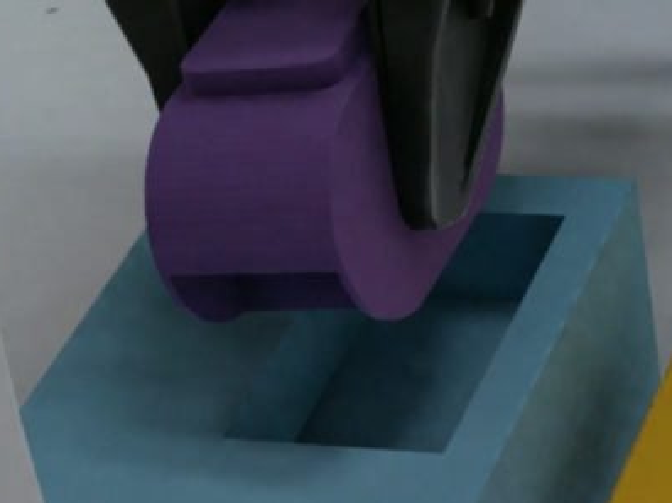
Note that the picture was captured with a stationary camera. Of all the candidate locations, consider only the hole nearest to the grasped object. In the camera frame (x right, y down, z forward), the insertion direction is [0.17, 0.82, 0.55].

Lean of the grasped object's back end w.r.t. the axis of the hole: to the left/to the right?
Left
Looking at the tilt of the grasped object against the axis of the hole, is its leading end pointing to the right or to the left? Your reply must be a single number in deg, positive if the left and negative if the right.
-8
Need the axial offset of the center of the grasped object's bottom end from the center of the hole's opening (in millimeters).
12.8 mm
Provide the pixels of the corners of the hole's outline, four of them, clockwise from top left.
(361, 206), (565, 215), (443, 453), (222, 438)
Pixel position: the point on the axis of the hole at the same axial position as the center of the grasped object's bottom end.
(388, 255)
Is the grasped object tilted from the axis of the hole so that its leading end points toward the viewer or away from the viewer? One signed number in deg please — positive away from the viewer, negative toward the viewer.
-1
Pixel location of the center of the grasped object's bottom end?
(365, 252)
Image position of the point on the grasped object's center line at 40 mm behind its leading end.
(289, 36)
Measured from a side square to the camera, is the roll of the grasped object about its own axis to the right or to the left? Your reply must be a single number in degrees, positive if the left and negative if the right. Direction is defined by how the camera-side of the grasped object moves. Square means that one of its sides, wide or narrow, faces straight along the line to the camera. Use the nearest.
33
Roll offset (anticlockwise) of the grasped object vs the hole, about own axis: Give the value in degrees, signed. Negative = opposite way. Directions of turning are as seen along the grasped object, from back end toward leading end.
-4
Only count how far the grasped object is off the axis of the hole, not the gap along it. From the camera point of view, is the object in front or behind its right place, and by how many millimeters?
Behind, 2.2 mm
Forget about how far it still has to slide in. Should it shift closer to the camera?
Yes
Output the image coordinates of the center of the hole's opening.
(400, 322)
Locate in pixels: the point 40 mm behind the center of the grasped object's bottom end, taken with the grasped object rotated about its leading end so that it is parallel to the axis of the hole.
(325, 29)
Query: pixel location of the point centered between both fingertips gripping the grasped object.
(353, 202)
